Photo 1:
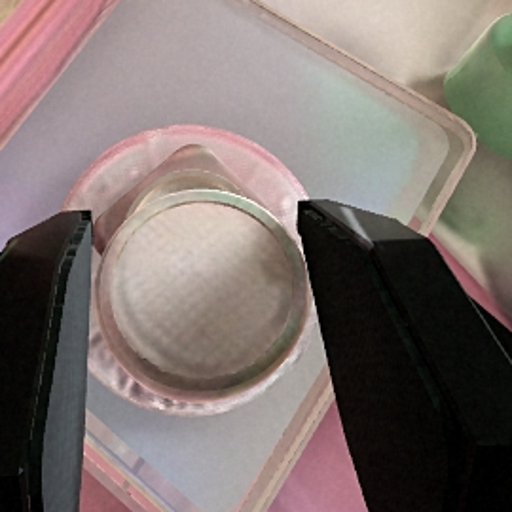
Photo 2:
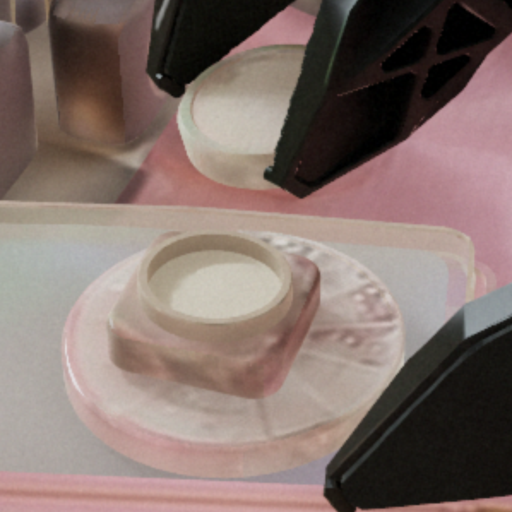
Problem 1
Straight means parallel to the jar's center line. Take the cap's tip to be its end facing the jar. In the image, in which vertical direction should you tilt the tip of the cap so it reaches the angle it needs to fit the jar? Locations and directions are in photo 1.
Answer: Up

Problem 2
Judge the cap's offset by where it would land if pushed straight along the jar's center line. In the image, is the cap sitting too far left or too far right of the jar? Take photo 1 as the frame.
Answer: Right

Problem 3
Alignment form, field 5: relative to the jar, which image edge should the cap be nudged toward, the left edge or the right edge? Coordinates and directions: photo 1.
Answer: Left edge

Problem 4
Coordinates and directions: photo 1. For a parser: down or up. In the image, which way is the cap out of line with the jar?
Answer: down

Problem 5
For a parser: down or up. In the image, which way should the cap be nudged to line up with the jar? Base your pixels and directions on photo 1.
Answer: up

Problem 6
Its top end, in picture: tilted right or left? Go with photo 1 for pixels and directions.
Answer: right

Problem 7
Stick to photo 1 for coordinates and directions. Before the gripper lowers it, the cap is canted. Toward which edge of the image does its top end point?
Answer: Right

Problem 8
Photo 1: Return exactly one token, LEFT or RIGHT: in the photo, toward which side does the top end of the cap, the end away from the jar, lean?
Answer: RIGHT
